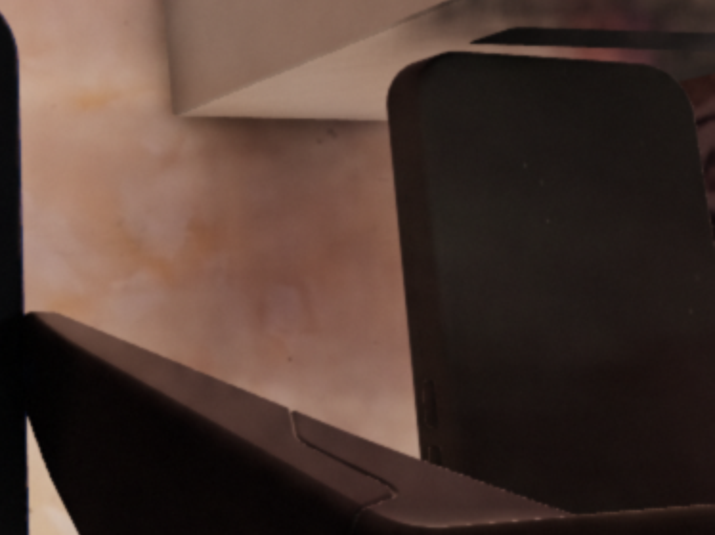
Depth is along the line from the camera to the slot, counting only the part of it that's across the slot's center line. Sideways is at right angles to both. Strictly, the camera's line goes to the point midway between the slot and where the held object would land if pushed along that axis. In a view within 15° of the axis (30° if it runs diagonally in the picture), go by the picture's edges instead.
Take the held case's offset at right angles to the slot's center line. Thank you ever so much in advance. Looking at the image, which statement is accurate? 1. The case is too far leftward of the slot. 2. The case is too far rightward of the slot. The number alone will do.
1
